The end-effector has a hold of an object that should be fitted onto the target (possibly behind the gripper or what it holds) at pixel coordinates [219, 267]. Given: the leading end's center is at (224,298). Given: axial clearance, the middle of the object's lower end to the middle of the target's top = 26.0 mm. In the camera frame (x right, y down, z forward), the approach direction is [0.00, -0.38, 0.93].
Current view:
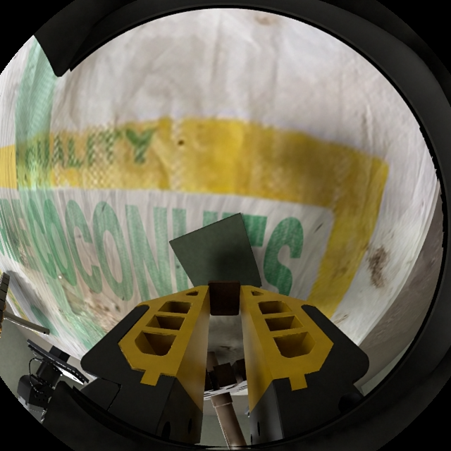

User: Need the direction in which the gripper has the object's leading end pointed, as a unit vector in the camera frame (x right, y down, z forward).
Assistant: [0.00, -0.33, 0.94]
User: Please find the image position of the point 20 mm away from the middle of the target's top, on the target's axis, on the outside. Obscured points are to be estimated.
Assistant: (218,288)
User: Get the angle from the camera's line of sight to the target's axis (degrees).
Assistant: 35
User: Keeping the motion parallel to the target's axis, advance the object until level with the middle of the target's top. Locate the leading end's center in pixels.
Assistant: (224,270)
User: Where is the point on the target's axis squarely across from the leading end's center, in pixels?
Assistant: (218,295)
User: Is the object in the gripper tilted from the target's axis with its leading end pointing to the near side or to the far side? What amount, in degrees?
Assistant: 3° to the far side
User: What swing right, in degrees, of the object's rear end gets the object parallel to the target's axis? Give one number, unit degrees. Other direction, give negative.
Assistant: 0
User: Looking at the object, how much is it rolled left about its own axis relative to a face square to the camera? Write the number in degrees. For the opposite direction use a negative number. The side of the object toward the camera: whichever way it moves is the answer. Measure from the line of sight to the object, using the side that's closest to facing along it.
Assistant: 1
